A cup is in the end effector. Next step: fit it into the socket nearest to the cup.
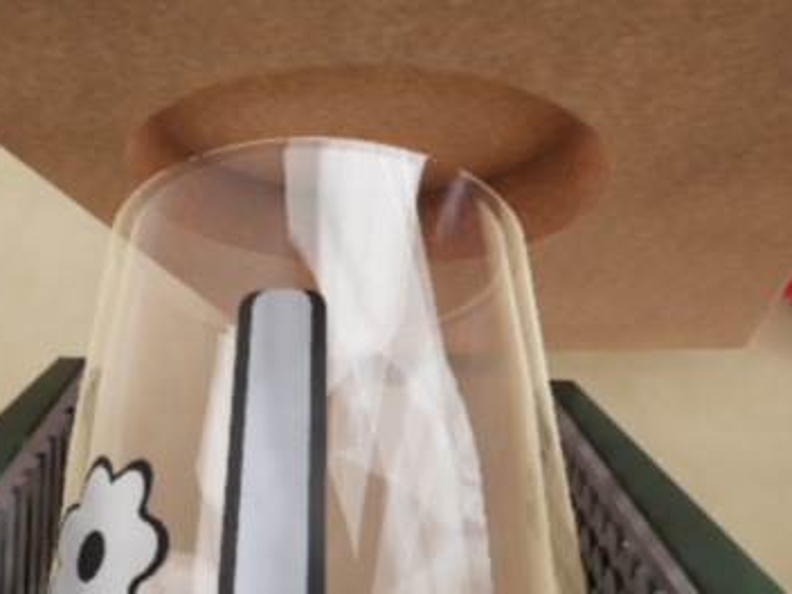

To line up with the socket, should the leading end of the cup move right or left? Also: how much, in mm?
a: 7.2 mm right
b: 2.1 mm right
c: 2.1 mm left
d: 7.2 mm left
a

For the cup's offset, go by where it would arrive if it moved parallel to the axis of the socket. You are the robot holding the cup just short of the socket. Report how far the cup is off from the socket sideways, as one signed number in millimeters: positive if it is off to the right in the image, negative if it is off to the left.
-7.2 mm

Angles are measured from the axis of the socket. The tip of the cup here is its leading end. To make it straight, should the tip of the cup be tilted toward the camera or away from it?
The tip should be tilted 10.5° toward the camera.

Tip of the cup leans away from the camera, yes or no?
Yes

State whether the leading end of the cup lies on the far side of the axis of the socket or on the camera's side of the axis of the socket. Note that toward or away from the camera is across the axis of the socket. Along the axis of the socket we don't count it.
Far side

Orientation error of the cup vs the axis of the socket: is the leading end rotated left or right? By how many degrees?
Left, 1.4°
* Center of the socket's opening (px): (361, 189)
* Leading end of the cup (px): (316, 257)
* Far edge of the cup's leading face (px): (318, 343)
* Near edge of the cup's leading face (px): (312, 133)
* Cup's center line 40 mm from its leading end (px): (312, 522)
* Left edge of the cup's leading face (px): (116, 254)
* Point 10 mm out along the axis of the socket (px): (361, 251)
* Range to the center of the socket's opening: 12.8 cm
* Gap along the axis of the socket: 6.2 mm
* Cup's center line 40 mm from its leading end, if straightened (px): (306, 530)
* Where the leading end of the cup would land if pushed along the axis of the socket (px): (317, 222)
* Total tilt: 10.6°
